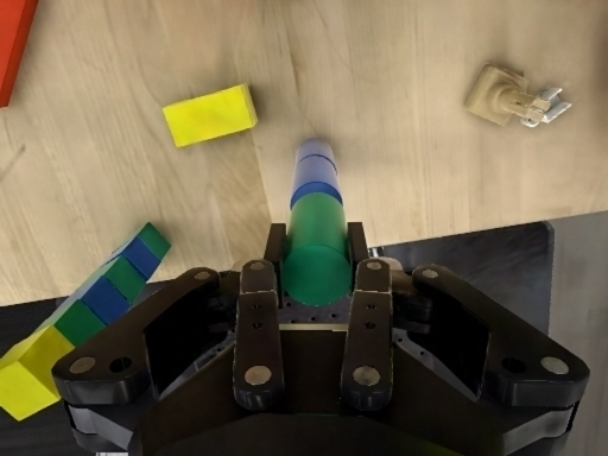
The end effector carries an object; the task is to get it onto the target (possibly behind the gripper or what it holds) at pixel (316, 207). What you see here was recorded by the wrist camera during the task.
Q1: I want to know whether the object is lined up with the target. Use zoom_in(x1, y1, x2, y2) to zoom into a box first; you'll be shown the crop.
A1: zoom_in(240, 150, 390, 300)
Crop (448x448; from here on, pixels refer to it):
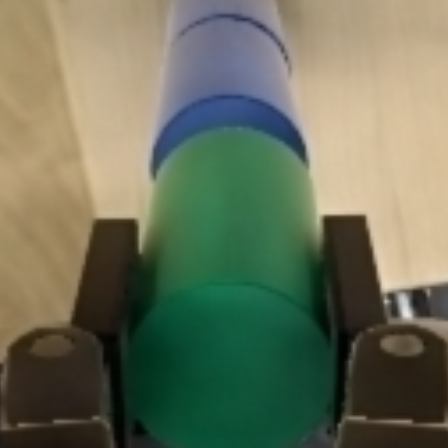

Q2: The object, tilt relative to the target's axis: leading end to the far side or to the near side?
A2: near side

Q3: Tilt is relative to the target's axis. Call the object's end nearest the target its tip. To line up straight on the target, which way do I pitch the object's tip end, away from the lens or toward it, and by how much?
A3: Away from the lens, 2°

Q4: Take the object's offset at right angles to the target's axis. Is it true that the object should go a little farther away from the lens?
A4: No

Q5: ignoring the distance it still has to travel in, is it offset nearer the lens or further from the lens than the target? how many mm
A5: further from the lens, 2.4 mm
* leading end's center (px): [232, 202]
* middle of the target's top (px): [229, 170]
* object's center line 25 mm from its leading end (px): [231, 264]
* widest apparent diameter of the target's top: 159 px
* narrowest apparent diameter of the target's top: 146 px
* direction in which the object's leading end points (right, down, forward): [0.04, -0.42, 0.91]
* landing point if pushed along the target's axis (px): [231, 182]
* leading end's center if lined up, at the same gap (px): [230, 190]
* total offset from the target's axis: 2.4 mm
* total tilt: 2 degrees
